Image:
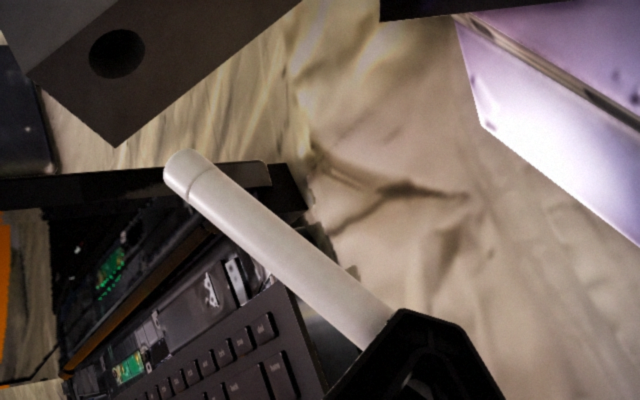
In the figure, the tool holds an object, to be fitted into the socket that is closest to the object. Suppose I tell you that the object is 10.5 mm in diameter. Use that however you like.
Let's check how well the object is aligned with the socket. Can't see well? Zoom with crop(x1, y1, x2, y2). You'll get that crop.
crop(10, 0, 370, 360)
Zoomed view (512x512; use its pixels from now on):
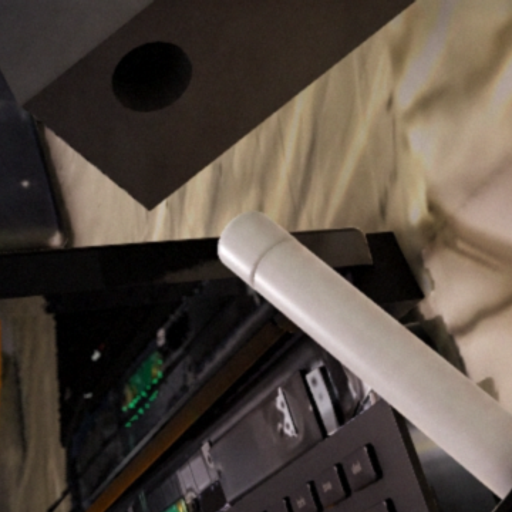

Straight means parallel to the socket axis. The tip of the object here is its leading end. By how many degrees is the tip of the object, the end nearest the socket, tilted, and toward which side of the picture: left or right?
15° to the left

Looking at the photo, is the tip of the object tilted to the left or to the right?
To the left.

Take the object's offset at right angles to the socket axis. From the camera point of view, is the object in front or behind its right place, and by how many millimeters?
Behind, 6.7 mm

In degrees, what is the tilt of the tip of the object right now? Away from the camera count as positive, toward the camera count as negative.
-7°

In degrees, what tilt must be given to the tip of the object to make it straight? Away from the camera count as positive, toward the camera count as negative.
+7°
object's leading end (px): (237, 233)
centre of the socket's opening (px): (152, 77)
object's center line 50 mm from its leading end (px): (462, 419)
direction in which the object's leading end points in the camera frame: [-0.73, -0.56, 0.39]
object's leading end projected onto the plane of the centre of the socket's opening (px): (158, 108)
